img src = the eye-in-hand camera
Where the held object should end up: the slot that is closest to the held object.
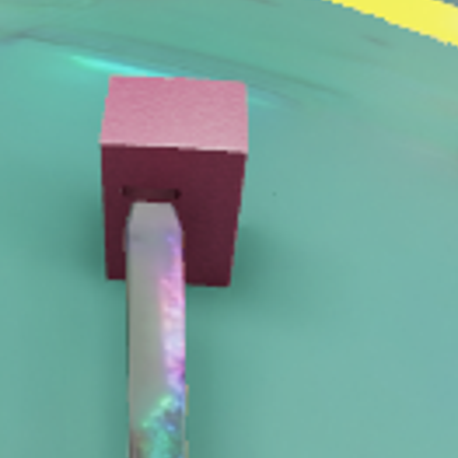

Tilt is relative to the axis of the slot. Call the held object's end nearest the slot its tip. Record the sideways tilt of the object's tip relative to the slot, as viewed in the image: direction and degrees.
Left, 4.5°
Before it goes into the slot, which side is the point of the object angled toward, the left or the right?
It's angled toward the left.
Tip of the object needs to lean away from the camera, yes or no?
Yes
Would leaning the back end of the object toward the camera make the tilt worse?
No
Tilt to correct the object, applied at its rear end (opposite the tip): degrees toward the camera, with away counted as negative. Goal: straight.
4.4°
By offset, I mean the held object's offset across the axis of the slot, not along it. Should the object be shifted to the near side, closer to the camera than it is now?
No
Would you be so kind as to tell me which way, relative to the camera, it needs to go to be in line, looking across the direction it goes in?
Away from the camera
